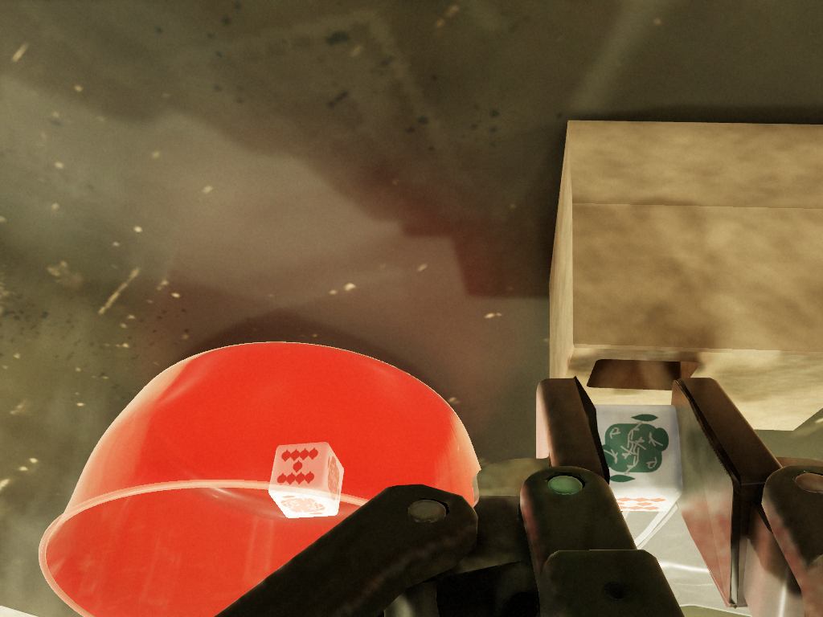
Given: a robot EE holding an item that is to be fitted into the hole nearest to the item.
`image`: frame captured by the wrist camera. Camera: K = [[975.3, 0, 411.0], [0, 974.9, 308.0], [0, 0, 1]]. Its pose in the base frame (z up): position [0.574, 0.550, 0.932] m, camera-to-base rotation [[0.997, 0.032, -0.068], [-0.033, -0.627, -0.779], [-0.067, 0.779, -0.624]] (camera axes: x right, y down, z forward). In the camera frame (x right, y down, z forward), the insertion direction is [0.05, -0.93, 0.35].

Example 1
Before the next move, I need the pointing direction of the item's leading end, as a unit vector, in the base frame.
[-0.02, 0.29, -0.96]
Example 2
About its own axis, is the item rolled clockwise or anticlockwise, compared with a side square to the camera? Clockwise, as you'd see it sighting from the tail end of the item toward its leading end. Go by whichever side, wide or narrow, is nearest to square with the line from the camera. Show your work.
Across its leading end, its midline runs from (580, 414) to (671, 415)
Square to the camera, that would run from (580, 416) to (671, 413)
So it's rolled about 7° clockwise
Final answer: clockwise
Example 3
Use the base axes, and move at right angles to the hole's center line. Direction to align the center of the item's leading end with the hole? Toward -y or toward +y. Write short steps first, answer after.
Move to the right ≈ 2.8 mm, along [0.99, 0.16, 0.05]
Move further from the camera ≈ -2.5 mm, along [0.16, -0.94, -0.30]
y: 2.8 × 0.16 + -2.5 × -0.94 = 2.8 mm
Final answer: +y
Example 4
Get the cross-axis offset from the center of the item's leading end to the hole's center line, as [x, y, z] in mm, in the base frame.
[2.3, 2.8, 0.9]
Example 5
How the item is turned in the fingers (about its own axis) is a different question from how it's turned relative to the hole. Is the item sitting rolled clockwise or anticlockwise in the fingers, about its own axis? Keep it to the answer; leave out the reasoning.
anticlockwise
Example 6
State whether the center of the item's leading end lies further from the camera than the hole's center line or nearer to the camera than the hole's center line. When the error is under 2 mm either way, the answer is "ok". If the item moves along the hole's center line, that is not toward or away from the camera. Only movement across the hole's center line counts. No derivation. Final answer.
further
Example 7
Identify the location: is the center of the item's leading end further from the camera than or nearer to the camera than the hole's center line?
further
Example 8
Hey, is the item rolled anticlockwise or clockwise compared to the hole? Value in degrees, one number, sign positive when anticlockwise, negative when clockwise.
+2
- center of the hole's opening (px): (640, 375)
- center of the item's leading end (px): (625, 415)
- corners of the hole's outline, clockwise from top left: (597, 358), (701, 362), (680, 390), (585, 387)
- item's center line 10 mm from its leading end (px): (628, 470)
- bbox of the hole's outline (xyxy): [585, 358, 701, 390]
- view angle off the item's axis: 75°
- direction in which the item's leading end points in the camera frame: [0.03, -0.93, 0.37]
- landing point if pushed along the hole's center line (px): (624, 379)
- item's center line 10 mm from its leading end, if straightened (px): (626, 470)
